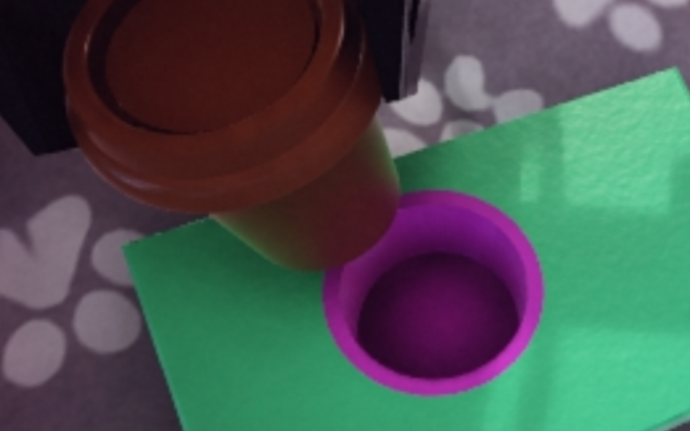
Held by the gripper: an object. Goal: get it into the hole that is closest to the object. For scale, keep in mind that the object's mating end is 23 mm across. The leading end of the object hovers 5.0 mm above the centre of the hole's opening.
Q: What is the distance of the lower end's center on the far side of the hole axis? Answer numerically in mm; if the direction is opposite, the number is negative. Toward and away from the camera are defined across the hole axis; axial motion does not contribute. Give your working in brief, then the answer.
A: Lower end at (325, 205), hole at (435, 288)
Gap along the axis ≈ 5.0 mm
Pushed straight in, it lands at (331, 220)
Its miss has a component of 91.1 px to the far side
Scale that way ≈ 7.05 px/mm
Offset = 91.1 / 7.05 = 12.9 mm
So: 12.9
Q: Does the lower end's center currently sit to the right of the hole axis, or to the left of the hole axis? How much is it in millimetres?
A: left, 10.7 mm
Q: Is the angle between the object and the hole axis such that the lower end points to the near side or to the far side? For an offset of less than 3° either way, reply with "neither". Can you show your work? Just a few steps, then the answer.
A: Lower end at (325, 205)
30 mm back along its center line: (216, 51)
If it were straight, that would be at (276, 80)
The difference has a component of 42.9 px to the far side
At about 9.3 px/mm, that's 42.9 / 9.3 = 4.6 mm
Its top leans asin(4.6 / 30) = 9° that way, so its lower end points to the near side
So: near side
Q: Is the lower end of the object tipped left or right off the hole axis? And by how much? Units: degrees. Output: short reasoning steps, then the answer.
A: Lower end at (325, 205)
30 mm back along its center line: (216, 51)
If it were straight, that would be at (276, 80)
The difference has a component of 53.1 px left
At about 11.27 px/mm, that's 53.1 / 11.27 = 4.7 mm
Its top leans asin(4.7 / 30) = 9° that way, so its lower end points right
So: right, 9°
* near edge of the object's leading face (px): (339, 272)
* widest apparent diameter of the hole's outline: 188 px
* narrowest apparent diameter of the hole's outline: 175 px
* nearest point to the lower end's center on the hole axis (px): (434, 277)
